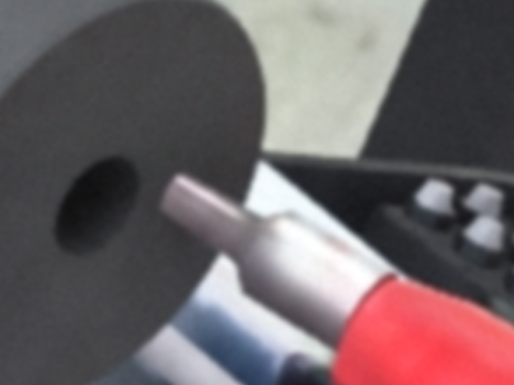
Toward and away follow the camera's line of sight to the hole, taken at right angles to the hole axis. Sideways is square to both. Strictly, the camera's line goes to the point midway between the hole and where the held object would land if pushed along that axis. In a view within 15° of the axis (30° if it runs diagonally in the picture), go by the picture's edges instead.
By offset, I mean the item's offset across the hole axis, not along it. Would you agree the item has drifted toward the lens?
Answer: No
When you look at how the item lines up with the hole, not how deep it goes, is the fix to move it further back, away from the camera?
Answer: No
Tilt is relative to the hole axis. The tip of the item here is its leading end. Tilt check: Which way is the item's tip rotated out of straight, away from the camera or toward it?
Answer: The tip is rotated 10° toward the camera.
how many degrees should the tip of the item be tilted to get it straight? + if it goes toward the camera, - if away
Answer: -10°
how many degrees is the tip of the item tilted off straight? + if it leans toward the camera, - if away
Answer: +10°
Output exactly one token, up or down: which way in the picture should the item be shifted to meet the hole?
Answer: down
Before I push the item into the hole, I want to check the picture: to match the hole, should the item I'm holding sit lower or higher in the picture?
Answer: lower
